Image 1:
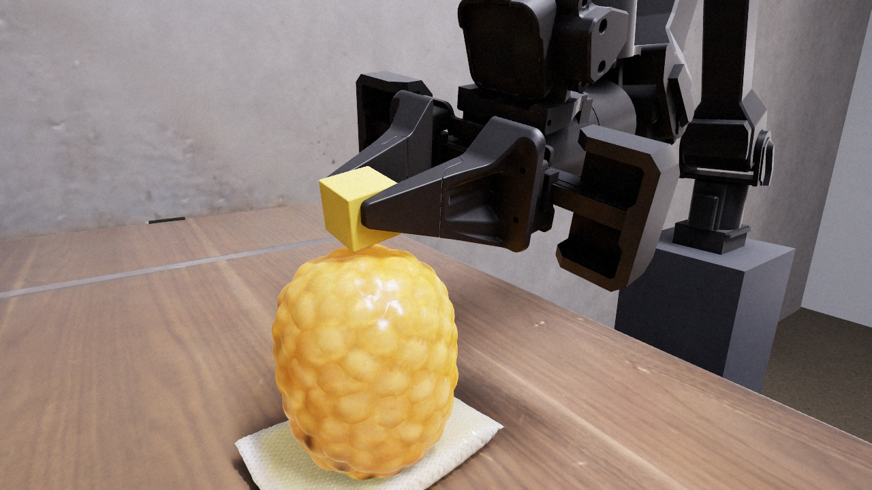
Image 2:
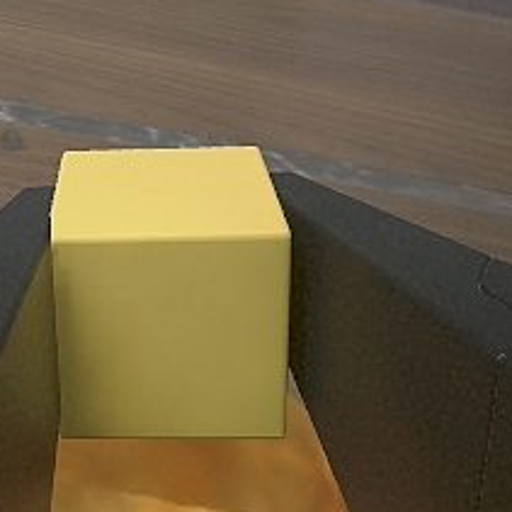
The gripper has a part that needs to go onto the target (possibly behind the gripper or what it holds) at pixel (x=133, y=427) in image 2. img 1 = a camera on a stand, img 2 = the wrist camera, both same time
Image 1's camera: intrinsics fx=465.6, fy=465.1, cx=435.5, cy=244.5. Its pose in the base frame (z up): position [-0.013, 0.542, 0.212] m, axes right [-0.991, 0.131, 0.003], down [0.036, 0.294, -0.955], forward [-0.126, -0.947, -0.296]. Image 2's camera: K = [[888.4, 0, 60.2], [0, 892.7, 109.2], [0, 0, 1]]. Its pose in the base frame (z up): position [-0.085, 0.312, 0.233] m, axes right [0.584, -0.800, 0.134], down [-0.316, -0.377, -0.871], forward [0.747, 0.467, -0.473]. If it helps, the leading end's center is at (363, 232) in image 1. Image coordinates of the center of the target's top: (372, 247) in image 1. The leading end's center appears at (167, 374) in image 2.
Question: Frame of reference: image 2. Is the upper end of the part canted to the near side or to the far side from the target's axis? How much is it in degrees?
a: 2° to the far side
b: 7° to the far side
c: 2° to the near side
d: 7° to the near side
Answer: b
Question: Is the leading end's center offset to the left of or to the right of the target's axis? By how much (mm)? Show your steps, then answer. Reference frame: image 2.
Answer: Leading end at (167, 374), target at (133, 427)
Gap along the axis ≈ 6.9 mm
Pushed straight on, it lands at (156, 414)
Its miss has a component of 20.2 px right
Scale that way ≈ 8.23 px/mm
Offset = 20.2 / 8.23 = 2.5 mm
Answer: right, 2.5 mm
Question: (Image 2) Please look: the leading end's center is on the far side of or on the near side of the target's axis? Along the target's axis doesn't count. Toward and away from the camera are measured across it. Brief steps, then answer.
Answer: Image 2: leading end at (167, 374), target at (133, 427)
Image 1: leading end at (363, 232), target at (372, 247)
Let g be the gap along the axis, d the offset away from image 2's camera, and s the offset to the right in image 2
s ≈ 2.5 mm
In image 2 it looks 7.0 mm out along the axis: 0.69 g + 0.72 d - 0.01 s = 7.0
In image 1 it looks 7.0 mm out along the axis: 0.95 g - 0.1 d + 0.28 s = 7.0
Solving: g = 7.0 mm, d = 3.1 mm
Answer: far side
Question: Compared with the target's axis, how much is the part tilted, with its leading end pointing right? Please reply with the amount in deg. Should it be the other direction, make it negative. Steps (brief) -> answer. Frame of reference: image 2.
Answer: Leading end at (167, 374)
20 mm back along its center line: (163, 223)
If it were straight, that would be at (202, 241)
The difference has a component of 41.8 px left
At about 9.03 px/mm, that's 41.8 / 9.03 = 4.6 mm
Its upper end leans asin(4.6 / 20) = 13° that way, so its leading end points right
Answer: 13
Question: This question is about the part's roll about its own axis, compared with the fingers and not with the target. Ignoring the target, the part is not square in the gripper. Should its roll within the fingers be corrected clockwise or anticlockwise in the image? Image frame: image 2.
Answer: Anticlockwise
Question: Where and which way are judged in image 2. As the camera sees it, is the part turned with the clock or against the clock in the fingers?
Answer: with
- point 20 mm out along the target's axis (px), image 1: (370, 203)
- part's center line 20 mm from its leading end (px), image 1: (359, 191)
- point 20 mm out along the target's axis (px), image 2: (163, 300)
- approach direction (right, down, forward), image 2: [-0.13, 0.87, 0.47]
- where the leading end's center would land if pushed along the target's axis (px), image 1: (363, 247)
